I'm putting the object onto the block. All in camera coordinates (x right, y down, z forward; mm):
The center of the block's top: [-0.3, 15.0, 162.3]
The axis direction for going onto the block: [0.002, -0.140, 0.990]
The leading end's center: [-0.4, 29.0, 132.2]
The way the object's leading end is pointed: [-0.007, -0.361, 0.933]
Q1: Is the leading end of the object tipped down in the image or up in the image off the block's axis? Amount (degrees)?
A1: 13° up

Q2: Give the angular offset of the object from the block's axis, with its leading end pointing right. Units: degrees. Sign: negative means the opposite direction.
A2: -1

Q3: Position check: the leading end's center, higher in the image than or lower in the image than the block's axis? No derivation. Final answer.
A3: Lower
